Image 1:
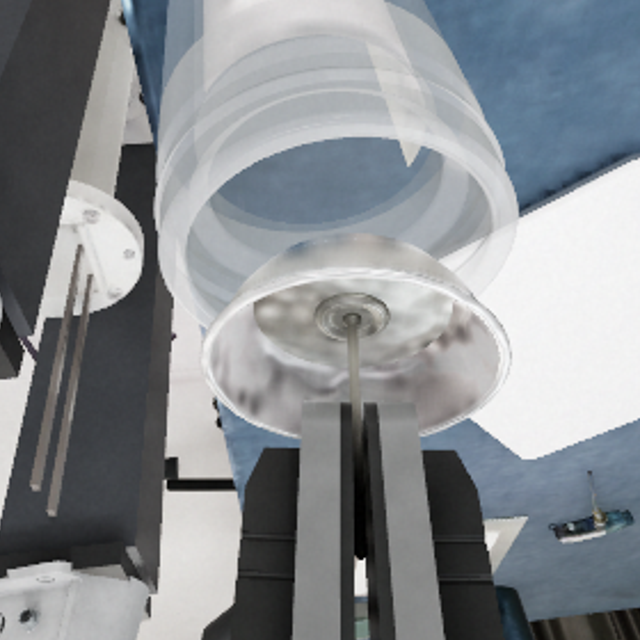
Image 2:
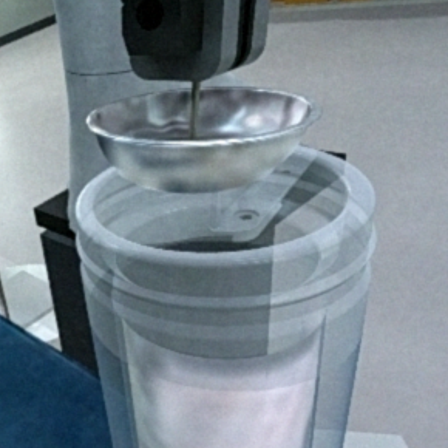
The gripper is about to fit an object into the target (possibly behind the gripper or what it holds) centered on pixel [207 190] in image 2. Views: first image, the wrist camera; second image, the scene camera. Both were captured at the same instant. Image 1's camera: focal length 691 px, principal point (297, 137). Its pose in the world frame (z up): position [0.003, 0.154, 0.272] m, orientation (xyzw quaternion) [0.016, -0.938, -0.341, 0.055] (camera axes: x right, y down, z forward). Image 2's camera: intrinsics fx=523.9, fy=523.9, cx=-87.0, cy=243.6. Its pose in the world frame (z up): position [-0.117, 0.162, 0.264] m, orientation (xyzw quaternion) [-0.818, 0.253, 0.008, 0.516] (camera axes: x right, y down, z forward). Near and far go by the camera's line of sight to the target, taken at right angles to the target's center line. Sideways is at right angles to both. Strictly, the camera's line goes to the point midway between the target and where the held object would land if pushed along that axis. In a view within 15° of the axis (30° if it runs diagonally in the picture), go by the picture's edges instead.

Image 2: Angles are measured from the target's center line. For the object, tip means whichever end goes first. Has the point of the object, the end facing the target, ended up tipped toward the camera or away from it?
Toward the camera

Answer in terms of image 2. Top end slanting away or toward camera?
away

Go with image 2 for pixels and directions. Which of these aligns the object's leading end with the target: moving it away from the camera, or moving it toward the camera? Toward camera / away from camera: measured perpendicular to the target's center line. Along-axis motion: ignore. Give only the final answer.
Toward

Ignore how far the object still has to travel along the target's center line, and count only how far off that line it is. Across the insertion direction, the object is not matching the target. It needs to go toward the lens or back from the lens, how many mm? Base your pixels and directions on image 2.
Toward the lens, 1 mm.

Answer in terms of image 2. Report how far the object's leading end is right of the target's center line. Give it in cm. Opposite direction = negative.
-0.4

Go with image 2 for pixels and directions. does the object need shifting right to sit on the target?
yes

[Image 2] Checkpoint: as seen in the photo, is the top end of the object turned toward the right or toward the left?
right

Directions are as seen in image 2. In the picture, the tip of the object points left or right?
left
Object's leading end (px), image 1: (351, 292)
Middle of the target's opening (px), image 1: (341, 257)
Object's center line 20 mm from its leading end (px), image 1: (355, 402)
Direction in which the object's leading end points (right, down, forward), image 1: [0.03, -0.64, 0.77]
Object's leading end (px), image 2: (190, 171)
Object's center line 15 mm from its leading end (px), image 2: (194, 110)
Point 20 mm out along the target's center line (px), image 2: (206, 111)
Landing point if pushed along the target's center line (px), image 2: (190, 189)
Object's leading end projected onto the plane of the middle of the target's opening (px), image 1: (347, 270)

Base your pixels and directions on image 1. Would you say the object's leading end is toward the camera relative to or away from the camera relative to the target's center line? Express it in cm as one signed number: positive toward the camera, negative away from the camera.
-0.4

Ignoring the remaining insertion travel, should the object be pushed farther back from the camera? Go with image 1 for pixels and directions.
No.

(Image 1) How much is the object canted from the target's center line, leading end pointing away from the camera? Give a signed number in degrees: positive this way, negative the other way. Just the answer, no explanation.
+1.8
